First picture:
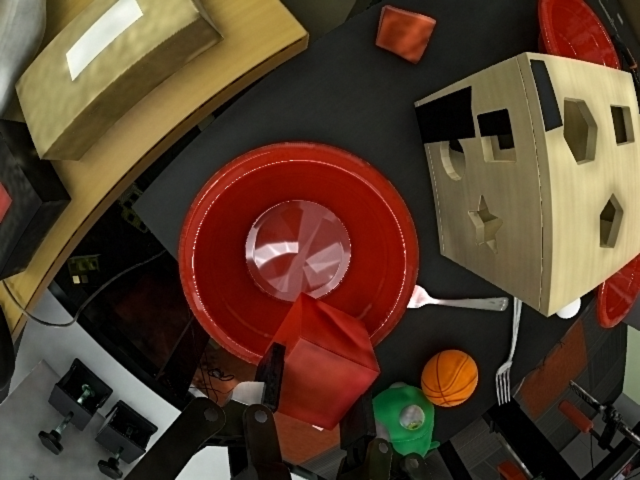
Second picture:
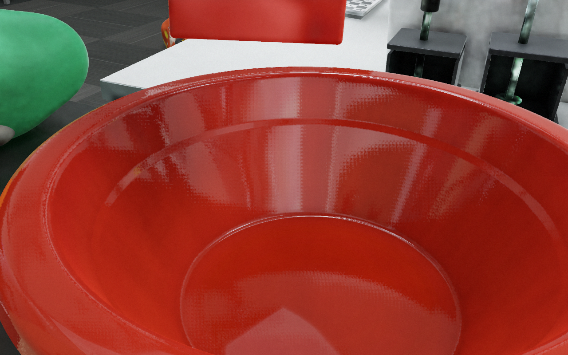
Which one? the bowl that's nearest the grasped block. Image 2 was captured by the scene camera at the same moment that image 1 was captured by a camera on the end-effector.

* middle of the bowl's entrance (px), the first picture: [301, 273]
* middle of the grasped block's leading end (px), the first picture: [314, 337]
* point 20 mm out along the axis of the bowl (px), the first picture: [302, 283]
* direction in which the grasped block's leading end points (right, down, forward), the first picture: [-0.12, -0.22, 0.97]
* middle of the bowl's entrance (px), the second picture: [327, 159]
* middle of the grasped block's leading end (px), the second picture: [267, 20]
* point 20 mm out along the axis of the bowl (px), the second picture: [332, 93]
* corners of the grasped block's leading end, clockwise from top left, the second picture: [168, 39], [211, 0], [344, 4], [342, 45]
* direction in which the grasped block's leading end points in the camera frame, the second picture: [0.00, 0.86, 0.51]
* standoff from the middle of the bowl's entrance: 32.6 mm
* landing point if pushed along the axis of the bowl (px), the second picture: [266, 120]
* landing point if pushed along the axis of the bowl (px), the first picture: [310, 313]
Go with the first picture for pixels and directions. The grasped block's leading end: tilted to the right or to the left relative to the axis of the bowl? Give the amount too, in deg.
left, 1°
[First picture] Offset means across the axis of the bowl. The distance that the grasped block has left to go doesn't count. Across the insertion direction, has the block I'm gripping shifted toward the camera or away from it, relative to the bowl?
It has shifted away from the camera.
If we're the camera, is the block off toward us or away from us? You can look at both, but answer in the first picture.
away from us
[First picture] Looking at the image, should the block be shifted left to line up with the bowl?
Yes
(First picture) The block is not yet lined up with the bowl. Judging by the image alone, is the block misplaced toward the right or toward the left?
Toward the right
